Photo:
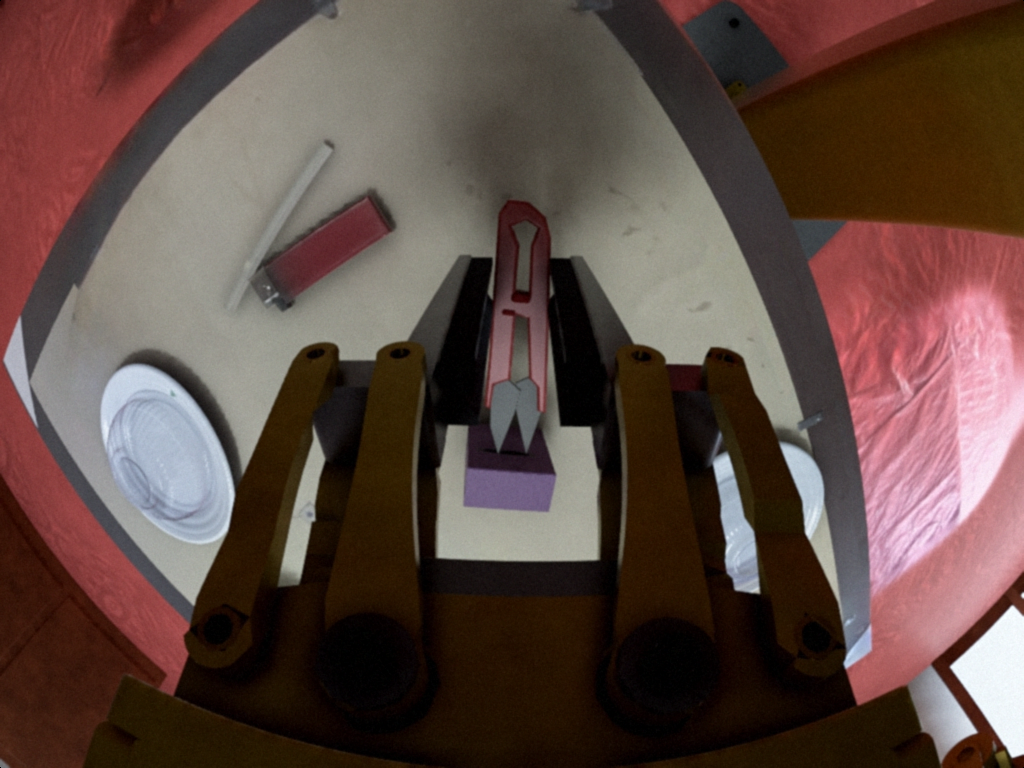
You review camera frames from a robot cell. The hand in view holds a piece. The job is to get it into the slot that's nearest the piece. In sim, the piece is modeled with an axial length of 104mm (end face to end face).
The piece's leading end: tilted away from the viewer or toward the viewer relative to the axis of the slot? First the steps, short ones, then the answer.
Leading end at (512, 453)
50 mm back along its center line: (518, 346)
If it were straight, that would be at (528, 341)
The difference has a component of 4.6 px toward the viewer
At about 0.6 px/mm, that's 4.6 / 0.6 = 7.7 mm
Its back end leans asin(7.7 / 50) = 9° that way, so its leading end points away from the viewer
So: Away

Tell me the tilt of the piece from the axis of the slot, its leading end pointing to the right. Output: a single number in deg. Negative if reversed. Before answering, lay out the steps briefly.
Leading end at (512, 453)
50 mm back along its center line: (518, 346)
If it were straight, that would be at (528, 341)
The difference has a component of 9.4 px to the left
At about 2.6 px/mm, that's 9.4 / 2.6 = 3.6 mm
Its back end leans asin(3.6 / 50) = 4° that way, so its leading end points to the right
So: 4

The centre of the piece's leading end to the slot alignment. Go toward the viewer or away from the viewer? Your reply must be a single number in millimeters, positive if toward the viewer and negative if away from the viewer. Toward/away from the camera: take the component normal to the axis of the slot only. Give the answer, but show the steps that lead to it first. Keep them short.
Leading end at (512, 453), slot at (506, 452)
Gap along the axis ≈ 4.5 mm
Pushed straight in, it lands at (510, 462)
Its miss has a component of 9.6 px toward the viewer
Scale that way ≈ 1.06 px/mm
Offset = 9.6 / 1.06 = 9.1 mm
So: -9.1

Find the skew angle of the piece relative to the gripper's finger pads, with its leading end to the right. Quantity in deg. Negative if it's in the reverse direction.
-3

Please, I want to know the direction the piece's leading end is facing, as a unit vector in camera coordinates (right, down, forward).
[-0.05, 0.89, 0.46]

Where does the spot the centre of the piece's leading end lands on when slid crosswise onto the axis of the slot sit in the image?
(507, 443)

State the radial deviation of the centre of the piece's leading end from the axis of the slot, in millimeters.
9.4 mm
